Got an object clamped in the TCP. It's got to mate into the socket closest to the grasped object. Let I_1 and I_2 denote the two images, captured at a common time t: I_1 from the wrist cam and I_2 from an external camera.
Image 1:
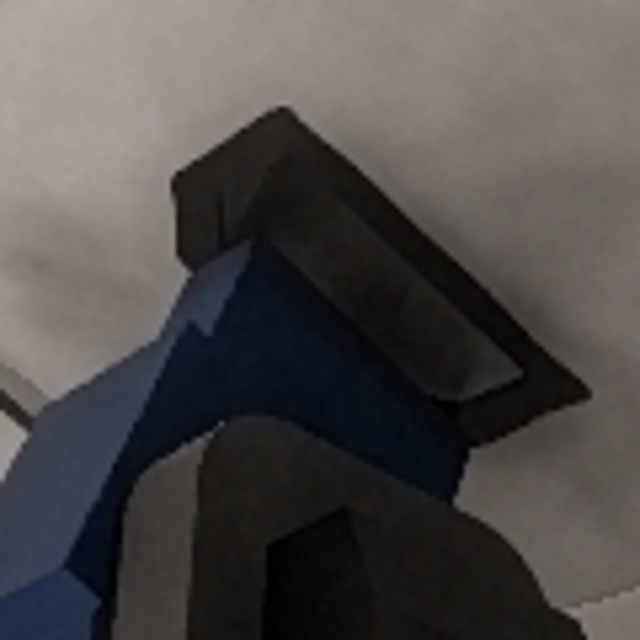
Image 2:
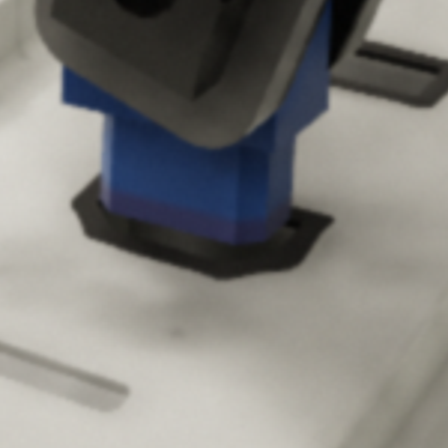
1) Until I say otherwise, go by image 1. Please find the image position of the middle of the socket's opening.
(349, 295)

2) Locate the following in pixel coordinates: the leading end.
(320, 365)

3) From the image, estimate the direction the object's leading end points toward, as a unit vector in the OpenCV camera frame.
[0.32, -0.57, 0.76]

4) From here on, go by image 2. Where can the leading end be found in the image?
(189, 212)

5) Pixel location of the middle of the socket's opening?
(187, 220)

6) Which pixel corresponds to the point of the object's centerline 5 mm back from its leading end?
(191, 162)

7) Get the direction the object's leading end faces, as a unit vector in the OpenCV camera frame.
[0.00, 0.96, 0.27]

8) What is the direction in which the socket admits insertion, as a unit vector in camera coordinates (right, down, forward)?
[0.02, 0.93, 0.38]

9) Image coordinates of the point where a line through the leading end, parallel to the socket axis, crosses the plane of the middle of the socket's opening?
(189, 237)

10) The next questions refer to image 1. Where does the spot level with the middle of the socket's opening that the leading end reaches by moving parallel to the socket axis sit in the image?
(336, 329)

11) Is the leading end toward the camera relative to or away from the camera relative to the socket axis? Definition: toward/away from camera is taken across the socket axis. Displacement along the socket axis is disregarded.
away

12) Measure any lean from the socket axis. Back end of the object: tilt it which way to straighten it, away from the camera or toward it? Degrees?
Away from the camera, 7°

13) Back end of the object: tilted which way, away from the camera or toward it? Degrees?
Toward the camera, 7°

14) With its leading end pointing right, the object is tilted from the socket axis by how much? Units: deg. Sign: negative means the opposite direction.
-1

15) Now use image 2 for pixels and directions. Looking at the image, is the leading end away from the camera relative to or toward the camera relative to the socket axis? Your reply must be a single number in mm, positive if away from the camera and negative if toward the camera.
-3
